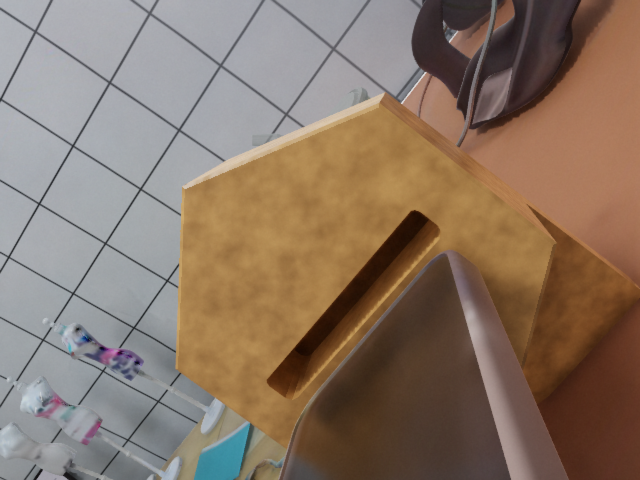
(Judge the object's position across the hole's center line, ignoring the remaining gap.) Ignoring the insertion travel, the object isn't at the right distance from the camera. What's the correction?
Bring it closer to the camera.
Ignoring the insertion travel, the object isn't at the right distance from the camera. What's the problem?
It's too far from the camera.
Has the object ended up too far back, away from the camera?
Yes
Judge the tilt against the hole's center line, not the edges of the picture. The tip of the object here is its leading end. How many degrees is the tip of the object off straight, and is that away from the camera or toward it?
2°, away from the camera
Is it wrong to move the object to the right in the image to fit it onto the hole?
Yes
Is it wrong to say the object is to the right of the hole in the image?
No
